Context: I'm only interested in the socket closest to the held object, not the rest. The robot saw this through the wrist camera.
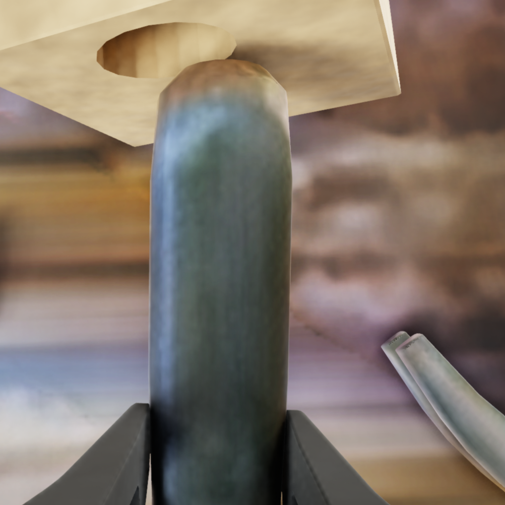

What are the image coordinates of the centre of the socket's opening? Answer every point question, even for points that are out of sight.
[165, 53]

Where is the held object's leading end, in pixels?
[222, 76]

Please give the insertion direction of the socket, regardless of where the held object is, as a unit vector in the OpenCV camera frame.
[-0.08, -0.99, 0.14]

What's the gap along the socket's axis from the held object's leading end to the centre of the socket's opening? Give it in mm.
5.9 mm

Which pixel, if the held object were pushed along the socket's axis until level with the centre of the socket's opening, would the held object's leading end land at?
[219, 49]

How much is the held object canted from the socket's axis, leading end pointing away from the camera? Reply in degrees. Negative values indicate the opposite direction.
1

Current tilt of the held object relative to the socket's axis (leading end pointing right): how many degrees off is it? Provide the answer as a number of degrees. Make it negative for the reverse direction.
6

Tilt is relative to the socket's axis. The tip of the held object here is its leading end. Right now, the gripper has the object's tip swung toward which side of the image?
Right

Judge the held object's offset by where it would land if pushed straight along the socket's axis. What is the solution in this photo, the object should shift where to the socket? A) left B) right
A

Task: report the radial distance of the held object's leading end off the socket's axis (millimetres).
11.2 mm
